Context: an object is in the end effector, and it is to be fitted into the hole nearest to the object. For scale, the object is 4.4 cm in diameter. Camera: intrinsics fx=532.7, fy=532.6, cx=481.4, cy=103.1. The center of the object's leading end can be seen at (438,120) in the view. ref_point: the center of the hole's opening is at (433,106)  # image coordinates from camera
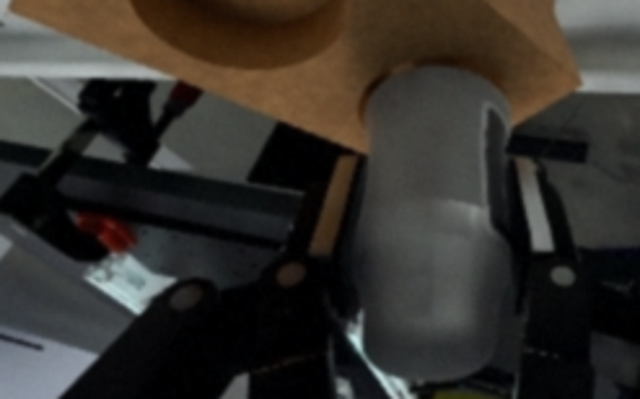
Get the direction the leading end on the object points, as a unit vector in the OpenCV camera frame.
[-0.03, -0.69, 0.72]

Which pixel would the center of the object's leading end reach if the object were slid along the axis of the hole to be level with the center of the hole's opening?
(435,101)

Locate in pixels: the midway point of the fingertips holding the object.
(436,175)

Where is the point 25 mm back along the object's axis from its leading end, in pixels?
(436,186)

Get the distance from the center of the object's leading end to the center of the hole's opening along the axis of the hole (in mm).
7.1

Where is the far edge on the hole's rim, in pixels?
(440,145)

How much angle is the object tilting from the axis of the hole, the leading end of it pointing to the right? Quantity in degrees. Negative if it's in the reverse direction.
9

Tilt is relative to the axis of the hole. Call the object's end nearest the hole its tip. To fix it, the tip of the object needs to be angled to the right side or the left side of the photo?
It needs to be angled to the left side.

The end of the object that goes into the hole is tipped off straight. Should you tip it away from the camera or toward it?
toward

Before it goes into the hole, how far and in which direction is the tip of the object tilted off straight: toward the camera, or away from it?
10° away from the camera

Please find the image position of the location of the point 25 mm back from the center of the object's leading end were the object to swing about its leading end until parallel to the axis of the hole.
(452,193)

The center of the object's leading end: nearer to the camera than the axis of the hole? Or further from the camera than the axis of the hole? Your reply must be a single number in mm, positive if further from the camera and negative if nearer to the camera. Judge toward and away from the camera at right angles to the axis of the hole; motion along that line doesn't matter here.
-2.1

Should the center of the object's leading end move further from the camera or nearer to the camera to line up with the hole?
Further
